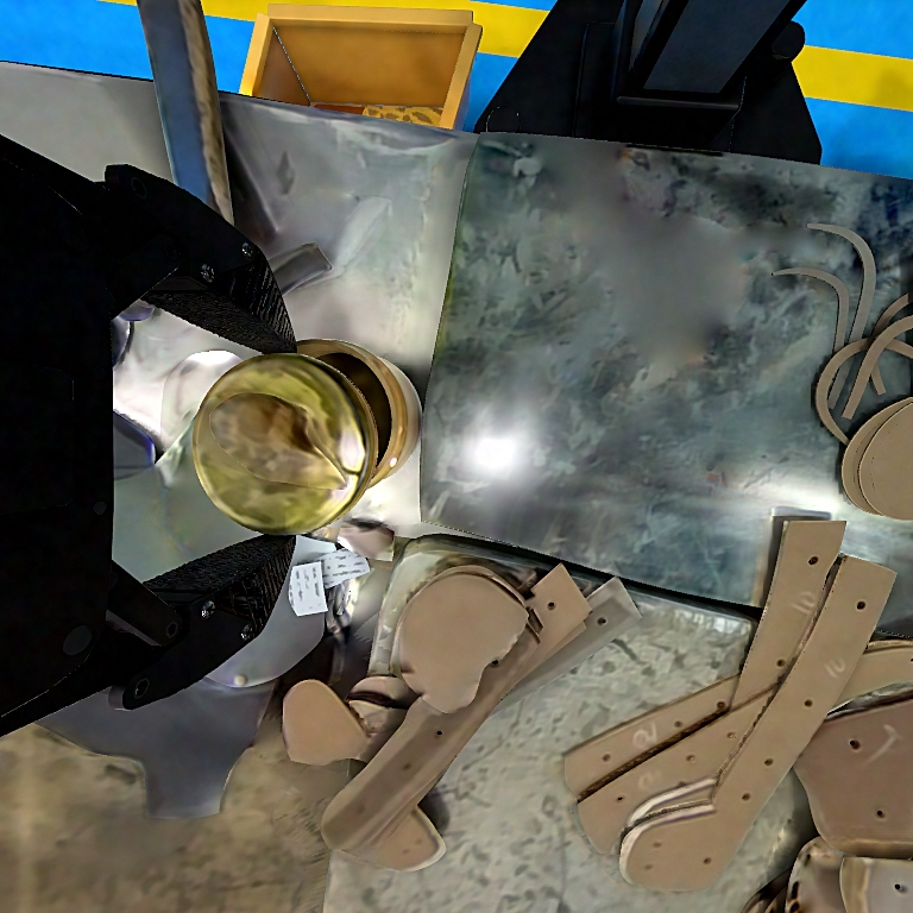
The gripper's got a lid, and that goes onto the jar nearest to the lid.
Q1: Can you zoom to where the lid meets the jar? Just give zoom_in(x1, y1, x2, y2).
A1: zoom_in(40, 230, 380, 570)
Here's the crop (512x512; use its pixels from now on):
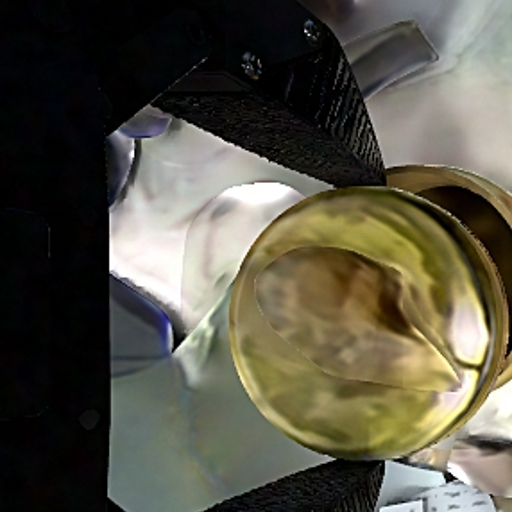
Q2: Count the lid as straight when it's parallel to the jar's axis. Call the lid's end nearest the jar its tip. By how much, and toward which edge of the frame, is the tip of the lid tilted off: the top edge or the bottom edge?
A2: 6° toward the bottom edge
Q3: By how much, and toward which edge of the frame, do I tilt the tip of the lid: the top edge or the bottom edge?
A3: 6° toward the top edge
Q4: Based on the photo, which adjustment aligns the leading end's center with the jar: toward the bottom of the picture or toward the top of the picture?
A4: Up
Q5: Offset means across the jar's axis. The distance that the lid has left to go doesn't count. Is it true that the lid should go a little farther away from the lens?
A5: No
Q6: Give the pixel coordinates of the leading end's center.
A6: (377, 324)
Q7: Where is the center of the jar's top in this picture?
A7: (416, 288)
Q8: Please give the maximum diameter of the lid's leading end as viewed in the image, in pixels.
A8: 266
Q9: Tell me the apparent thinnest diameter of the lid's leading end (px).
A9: 258
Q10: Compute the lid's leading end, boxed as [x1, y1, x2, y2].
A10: [249, 191, 509, 457]
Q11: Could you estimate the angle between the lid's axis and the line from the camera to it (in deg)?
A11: 26
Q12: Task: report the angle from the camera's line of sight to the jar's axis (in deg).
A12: 23
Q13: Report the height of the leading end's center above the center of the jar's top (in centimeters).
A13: 0.8
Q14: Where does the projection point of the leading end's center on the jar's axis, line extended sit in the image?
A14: (405, 288)
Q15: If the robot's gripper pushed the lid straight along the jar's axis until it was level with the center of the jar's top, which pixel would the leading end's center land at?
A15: (389, 322)
